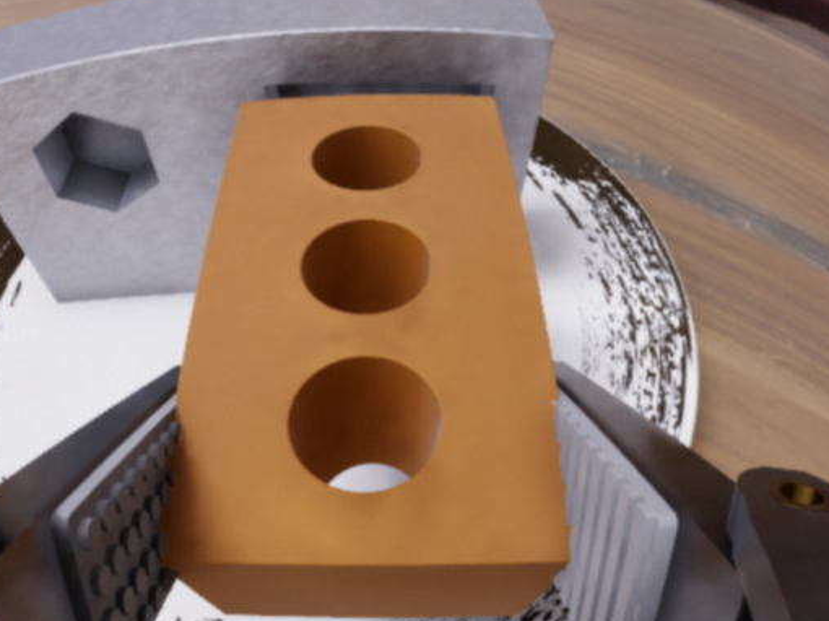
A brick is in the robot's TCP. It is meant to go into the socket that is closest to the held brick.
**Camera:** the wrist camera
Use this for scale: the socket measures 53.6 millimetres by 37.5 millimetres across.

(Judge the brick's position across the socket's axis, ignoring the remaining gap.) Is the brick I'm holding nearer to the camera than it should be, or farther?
It's nearer than it should be.

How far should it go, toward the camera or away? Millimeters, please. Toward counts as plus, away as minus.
-6 mm

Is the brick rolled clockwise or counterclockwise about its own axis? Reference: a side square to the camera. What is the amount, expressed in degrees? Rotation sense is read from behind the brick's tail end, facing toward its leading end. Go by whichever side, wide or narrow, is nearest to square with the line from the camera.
counterclockwise, 1.7 degrees

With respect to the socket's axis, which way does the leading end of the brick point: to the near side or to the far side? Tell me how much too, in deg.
far side, 1.0 degrees
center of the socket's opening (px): (380,142)
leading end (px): (370,159)
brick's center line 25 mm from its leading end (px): (370,234)
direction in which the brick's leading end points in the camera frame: [0.02, -0.91, 0.42]
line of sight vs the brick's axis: 37.7 degrees
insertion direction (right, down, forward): [0.02, -0.92, 0.40]

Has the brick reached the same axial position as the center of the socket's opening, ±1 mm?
no
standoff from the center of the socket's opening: 15 mm
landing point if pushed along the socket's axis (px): (369,122)
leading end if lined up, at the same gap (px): (381,180)
